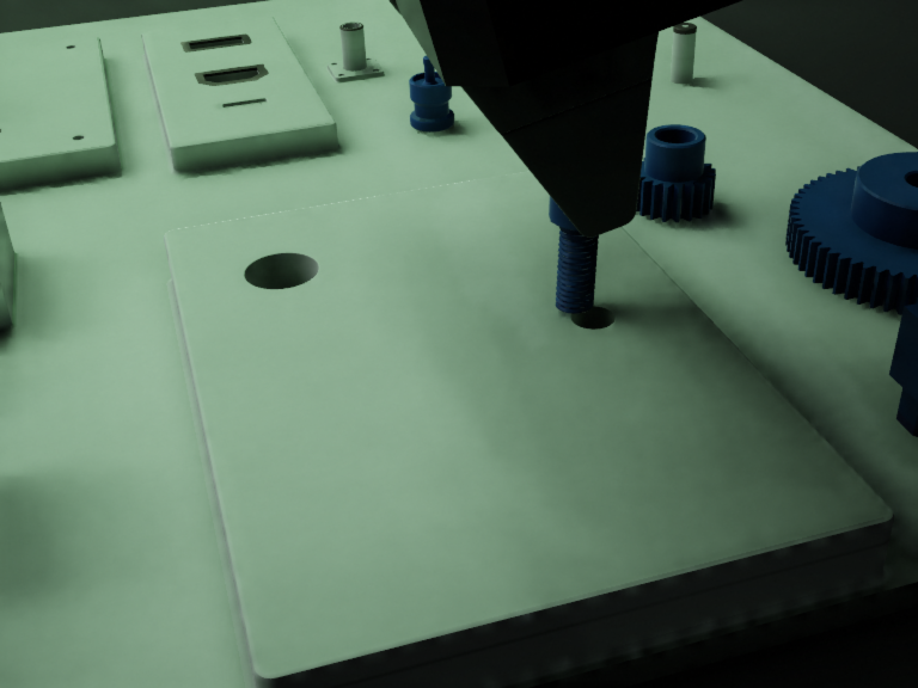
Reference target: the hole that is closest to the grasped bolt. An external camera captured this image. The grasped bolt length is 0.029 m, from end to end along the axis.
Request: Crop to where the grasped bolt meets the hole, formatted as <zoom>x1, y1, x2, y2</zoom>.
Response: <zoom>520, 220, 660, 360</zoom>
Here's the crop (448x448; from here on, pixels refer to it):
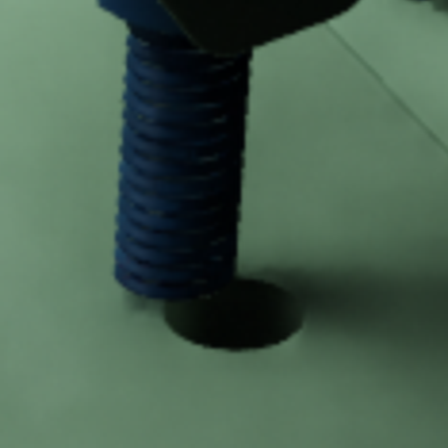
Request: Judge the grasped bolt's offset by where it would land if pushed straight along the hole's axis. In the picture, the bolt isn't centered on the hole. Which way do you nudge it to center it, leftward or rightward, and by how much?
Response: Rightward, 4.0 mm
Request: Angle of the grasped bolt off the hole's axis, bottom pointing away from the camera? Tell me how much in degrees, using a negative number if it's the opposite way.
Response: -1
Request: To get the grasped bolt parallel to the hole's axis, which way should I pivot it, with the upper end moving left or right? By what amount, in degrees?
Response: Left, 2°
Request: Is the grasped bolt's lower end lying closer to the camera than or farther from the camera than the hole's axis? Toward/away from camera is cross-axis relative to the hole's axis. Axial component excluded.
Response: Farther
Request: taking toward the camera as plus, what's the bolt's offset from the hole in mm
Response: -3.2 mm
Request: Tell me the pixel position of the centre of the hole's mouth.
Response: [234, 312]
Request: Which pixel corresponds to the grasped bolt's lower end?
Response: [174, 271]
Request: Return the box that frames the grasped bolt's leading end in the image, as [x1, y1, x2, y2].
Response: [113, 240, 235, 302]
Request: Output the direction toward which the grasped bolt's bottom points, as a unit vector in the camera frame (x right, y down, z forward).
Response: [0.00, 0.84, 0.54]
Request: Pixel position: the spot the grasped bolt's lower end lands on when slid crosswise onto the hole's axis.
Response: [234, 297]
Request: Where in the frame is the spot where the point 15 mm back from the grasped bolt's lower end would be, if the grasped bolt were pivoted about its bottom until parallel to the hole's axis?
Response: [178, 70]
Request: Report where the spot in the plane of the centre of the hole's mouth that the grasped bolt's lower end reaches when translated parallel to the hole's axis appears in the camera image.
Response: [174, 285]
